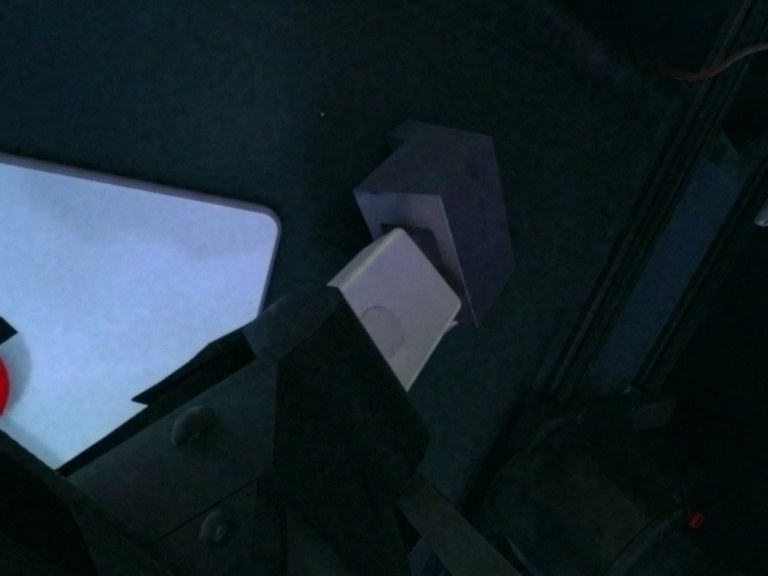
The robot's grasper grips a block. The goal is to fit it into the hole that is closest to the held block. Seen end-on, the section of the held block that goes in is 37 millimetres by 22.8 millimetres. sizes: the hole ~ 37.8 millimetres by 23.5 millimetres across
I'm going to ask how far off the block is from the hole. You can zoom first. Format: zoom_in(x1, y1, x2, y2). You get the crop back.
zoom_in(340, 180, 510, 350)
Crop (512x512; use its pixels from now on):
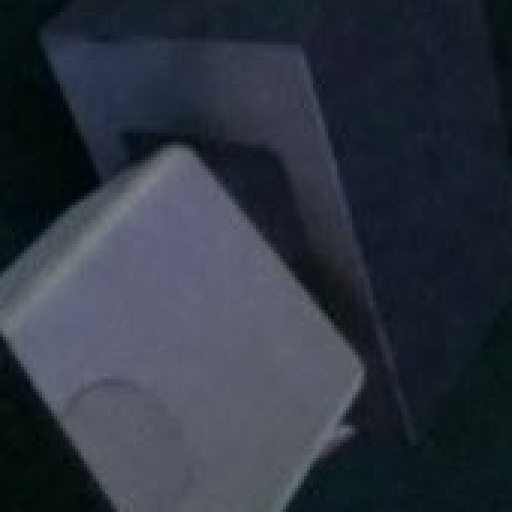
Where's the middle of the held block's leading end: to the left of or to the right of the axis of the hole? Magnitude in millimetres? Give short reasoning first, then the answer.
Leading end at (224, 281), hole at (238, 259)
Gap along the axis ≈ 4.0 mm
Pushed straight in, it lands at (241, 260)
Its miss has a component of 2.9 px to the right
Scale that way ≈ 8.06 px/mm
Offset = 2.9 / 8.06 = 0.4 mm
So: 0.4 mm right
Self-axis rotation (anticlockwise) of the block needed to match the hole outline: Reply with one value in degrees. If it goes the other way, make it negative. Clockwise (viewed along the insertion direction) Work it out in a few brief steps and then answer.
Across its leading end, its midline runs from (134, 168) to (311, 390)
Matched to the hole, that would run from (190, 156) to (255, 392)
So it's rolled about 29° anticlockwise
So: -29
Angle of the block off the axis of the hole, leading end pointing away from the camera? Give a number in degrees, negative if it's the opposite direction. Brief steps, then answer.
If it were straight, the block would be seen about 57° from end-on
It's seen about 49° from end-on
Its tail end leans 57 - 49 = 8° nearer to the camera, so its leading end points further from the camera
So: 8
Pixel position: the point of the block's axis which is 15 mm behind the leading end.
(161, 356)
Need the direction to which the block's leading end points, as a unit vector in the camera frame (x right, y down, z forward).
[0.53, -0.59, 0.60]
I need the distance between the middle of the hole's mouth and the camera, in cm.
15.7 cm
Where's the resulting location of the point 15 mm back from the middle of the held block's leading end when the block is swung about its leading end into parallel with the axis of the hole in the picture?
(157, 366)
